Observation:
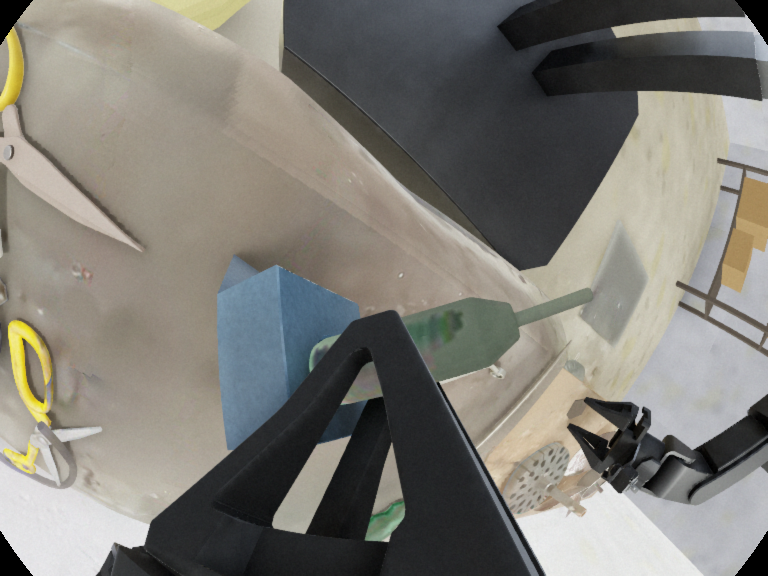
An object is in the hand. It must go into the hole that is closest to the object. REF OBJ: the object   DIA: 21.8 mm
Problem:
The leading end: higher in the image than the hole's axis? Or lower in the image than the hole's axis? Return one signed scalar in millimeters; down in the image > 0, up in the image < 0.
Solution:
0.5
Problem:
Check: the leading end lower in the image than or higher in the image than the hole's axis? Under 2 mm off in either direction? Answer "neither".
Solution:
neither
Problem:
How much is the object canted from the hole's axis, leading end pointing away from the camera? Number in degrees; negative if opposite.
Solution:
-1.6
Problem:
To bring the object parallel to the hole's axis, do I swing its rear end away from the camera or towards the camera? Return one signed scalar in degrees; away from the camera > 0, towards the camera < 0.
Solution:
-1.6
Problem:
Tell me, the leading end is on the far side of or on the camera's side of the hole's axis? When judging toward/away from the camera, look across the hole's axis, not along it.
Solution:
Camera's side
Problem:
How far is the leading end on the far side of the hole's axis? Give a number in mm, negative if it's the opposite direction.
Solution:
-9.3
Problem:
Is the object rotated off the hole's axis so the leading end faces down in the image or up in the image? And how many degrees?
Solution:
Down, 0.3 deg
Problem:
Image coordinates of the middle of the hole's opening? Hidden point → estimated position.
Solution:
(336, 369)
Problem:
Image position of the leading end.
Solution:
(327, 373)
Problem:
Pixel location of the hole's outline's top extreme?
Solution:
(328, 334)
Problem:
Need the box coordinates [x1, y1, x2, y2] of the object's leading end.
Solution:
[307, 342, 343, 404]
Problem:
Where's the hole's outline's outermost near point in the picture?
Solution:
(316, 374)
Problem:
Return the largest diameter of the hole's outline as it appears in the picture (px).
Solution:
72 px
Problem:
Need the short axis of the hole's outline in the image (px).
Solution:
38 px
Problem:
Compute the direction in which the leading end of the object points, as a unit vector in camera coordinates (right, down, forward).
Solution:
[-0.90, 0.31, 0.30]
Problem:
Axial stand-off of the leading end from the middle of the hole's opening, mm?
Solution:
1.7 mm
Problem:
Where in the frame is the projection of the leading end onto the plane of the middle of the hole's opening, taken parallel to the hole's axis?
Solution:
(322, 374)
